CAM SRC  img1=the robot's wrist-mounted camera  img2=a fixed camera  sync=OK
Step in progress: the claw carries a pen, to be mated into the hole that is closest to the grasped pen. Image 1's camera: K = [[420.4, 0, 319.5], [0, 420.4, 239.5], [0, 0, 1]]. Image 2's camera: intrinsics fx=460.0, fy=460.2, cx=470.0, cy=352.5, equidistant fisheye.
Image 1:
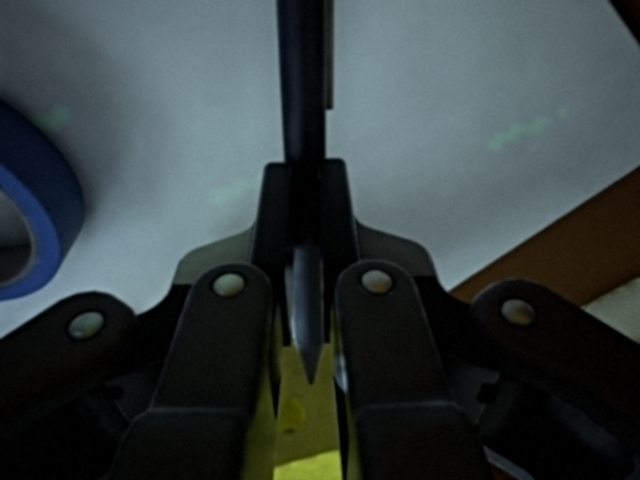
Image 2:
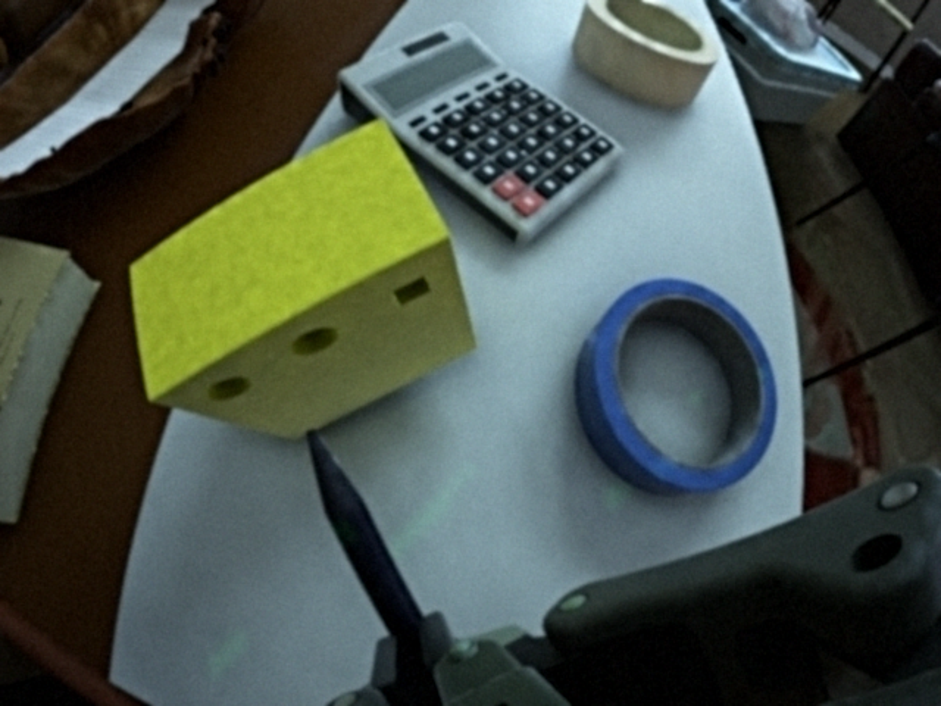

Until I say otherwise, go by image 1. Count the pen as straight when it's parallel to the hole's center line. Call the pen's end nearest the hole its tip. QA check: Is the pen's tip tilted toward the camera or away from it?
The tip is tilted 14° toward the camera.
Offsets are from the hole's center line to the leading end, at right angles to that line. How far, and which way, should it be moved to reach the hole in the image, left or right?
8.9 mm left
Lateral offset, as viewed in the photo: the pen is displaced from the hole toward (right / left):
Right
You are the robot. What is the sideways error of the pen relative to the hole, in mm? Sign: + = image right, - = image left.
+8.9 mm
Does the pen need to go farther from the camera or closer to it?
Closer to the camera, by 1.1 mm.
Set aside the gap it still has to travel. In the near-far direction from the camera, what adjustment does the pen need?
Move it nearer the camera.
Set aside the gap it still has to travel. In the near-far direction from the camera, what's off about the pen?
It's too far from the camera.
